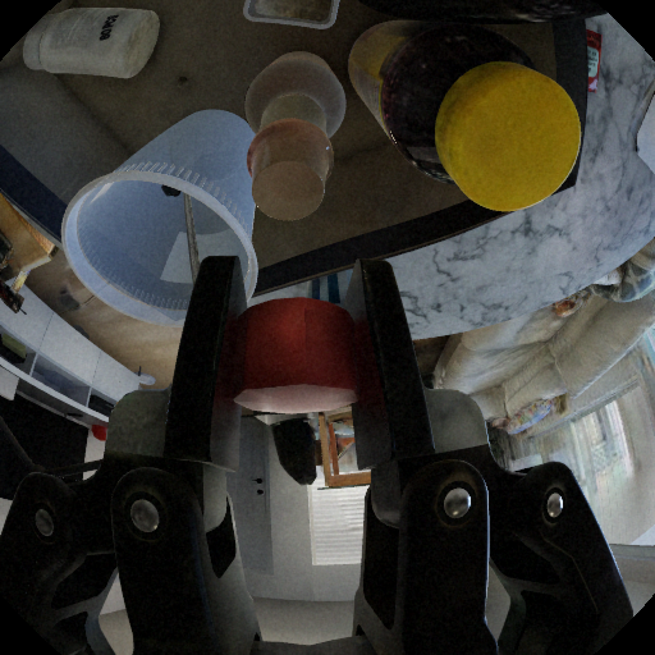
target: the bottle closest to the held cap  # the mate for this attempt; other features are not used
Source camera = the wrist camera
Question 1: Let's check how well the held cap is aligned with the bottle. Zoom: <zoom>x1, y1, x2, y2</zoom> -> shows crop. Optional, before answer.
<zoom>160, 90, 500, 430</zoom>
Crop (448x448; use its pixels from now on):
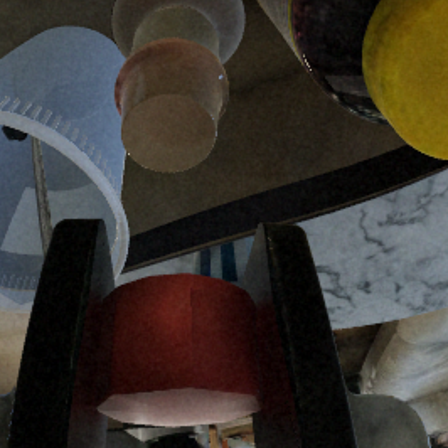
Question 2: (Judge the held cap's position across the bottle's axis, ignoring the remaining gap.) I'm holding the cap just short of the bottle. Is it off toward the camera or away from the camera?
It's off away from the camera.
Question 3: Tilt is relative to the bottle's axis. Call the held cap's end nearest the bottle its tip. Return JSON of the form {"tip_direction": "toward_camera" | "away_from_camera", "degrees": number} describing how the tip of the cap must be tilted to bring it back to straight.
{"tip_direction": "away_from_camera", "degrees": 5}
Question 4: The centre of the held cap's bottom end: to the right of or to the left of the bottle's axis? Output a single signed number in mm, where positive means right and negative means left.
2.5
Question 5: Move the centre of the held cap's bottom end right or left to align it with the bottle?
Left
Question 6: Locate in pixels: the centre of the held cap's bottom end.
(177, 317)
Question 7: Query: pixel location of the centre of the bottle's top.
(168, 136)
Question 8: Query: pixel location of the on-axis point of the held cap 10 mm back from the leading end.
(178, 379)
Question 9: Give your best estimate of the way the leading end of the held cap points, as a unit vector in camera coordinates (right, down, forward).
[-0.06, -0.89, 0.45]
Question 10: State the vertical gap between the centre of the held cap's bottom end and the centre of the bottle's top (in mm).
33.2 mm
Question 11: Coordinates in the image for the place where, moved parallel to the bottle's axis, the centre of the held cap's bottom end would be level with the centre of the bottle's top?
(178, 180)
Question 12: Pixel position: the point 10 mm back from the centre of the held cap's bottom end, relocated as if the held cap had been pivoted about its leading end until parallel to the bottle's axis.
(178, 377)
